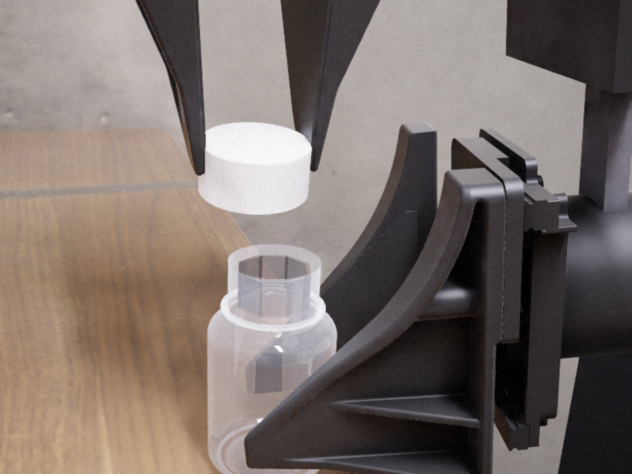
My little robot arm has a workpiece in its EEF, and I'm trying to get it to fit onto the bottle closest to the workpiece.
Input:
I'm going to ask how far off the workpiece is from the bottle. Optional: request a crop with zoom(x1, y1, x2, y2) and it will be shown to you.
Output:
zoom(150, 50, 410, 310)
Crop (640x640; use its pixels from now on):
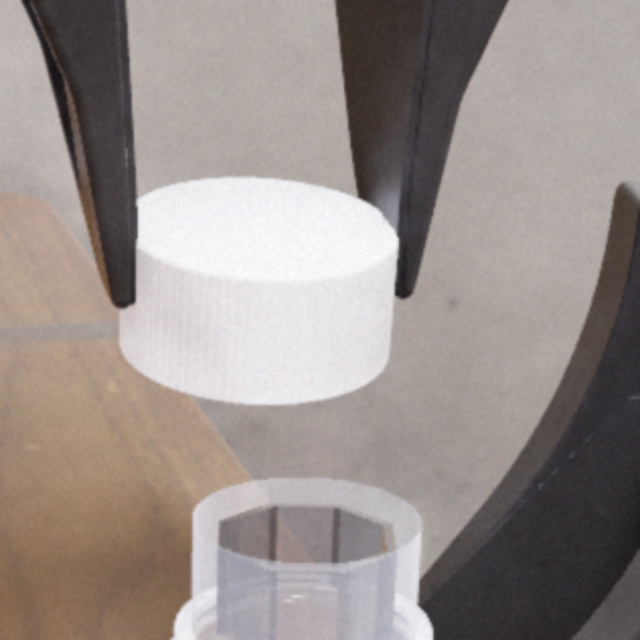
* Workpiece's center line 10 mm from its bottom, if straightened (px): (256, 274)
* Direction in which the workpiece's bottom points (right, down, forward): [-0.09, 0.88, 0.47]
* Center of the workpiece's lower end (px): (255, 345)
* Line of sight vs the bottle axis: 67.5°
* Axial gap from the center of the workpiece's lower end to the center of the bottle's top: 25.2 mm
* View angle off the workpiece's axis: 65.2°
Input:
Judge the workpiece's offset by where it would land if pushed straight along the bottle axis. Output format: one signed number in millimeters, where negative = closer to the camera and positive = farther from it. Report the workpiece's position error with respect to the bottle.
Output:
7.3
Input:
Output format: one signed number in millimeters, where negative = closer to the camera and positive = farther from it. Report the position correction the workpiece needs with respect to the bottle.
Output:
-7.3
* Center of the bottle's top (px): (306, 535)
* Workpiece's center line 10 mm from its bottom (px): (258, 278)
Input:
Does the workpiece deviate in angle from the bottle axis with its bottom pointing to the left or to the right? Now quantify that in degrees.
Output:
2.2° left
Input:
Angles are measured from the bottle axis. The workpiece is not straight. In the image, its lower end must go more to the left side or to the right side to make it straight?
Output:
right
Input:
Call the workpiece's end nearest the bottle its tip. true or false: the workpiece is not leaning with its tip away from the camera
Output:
false
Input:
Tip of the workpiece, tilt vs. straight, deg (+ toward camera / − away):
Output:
-8.1°
